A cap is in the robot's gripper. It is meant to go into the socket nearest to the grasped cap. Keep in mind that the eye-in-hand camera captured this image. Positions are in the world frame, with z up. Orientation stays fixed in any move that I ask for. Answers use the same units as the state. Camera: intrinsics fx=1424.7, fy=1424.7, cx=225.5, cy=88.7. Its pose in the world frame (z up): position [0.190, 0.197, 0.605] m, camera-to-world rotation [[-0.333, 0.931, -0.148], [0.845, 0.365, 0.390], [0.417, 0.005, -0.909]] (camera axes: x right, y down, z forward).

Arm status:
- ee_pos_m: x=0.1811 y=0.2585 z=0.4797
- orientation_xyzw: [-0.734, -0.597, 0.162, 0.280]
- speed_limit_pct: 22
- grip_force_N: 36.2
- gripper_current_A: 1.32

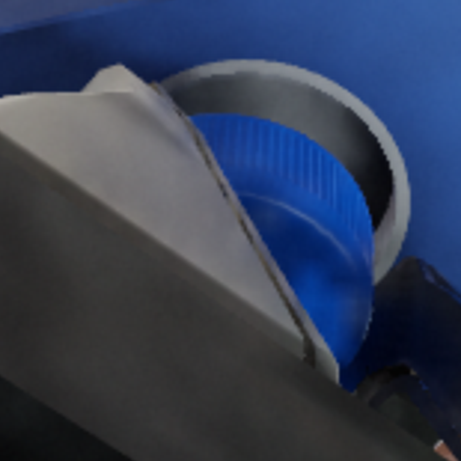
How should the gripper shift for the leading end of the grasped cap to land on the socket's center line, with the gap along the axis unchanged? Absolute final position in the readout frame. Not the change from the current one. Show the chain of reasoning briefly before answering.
Now at x=0.1811 y=0.2585 z=0.4797
Move by x=-0.0011 y=0.0015 z=0.0013
x: 0.1811 - 0.0011 = 0.1800
y: 0.2585 + 0.0015 = 0.2600
z: 0.4797 + 0.0013 = 0.4810
Final answer: x=0.1800 y=0.2600 z=0.4810
